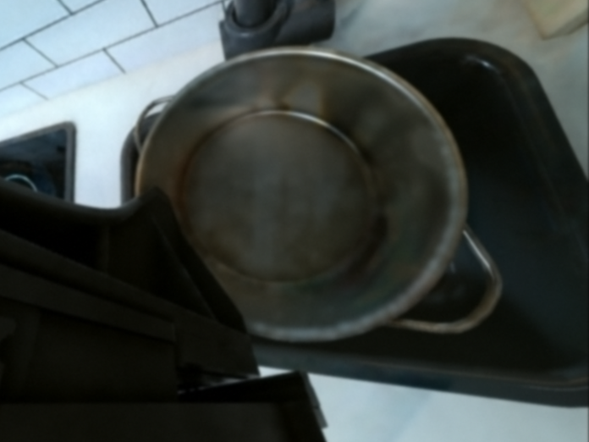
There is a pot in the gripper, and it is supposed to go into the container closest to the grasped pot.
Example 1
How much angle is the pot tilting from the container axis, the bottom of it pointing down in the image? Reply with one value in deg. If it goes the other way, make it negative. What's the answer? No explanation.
-0.8
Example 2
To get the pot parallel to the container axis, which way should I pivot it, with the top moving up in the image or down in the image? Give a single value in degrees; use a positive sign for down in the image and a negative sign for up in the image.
-0.8
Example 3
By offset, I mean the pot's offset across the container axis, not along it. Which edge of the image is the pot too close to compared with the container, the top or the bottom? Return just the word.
top
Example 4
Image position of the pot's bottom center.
(265, 194)
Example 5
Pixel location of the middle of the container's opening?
(286, 208)
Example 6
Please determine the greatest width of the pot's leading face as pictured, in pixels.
196 px
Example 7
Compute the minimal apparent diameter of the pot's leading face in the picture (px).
176 px
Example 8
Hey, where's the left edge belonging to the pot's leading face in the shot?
(181, 199)
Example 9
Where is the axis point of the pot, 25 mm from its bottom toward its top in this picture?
(263, 188)
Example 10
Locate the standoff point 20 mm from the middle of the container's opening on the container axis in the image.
(287, 204)
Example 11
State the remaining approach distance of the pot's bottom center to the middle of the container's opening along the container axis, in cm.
Unclear when looking along the axis: roughly 0.20 to 2.10 cm. A look from the side would settle it.
